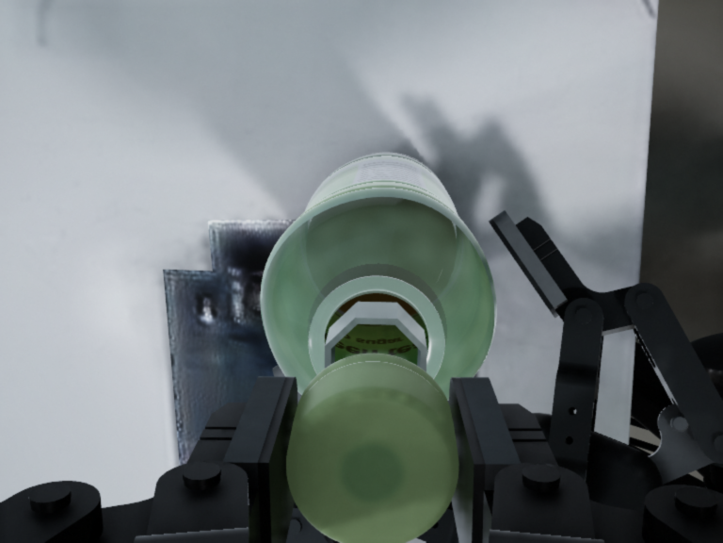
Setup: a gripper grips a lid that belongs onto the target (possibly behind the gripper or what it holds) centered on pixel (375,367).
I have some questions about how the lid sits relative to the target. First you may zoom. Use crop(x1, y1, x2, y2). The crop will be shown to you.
crop(230, 270, 500, 540)
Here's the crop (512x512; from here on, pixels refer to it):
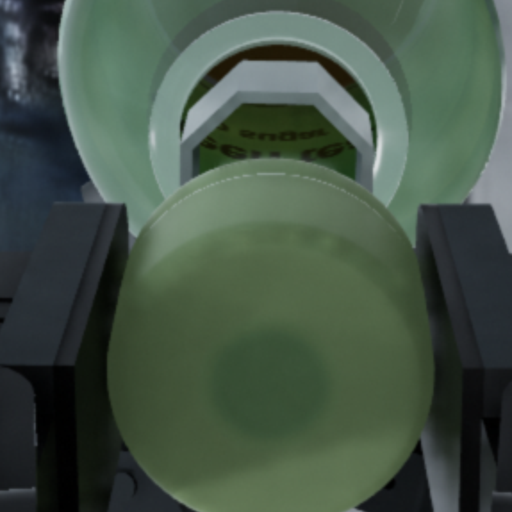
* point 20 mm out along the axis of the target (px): (273, 246)
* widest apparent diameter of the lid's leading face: 302 px
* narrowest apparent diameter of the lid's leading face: 280 px
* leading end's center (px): (272, 302)
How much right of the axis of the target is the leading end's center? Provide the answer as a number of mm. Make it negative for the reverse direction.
0
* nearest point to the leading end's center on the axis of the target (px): (270, 287)
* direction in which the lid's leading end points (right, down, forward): [0.03, -0.22, 0.98]
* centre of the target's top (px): (276, 185)
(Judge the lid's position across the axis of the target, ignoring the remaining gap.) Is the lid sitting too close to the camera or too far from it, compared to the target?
Too far
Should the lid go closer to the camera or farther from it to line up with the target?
Closer
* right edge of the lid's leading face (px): (423, 309)
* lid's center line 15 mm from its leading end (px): (270, 369)
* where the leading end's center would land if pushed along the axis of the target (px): (277, 198)
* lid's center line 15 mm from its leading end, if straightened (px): (269, 367)
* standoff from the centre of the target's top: 31 mm
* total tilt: 1 deg
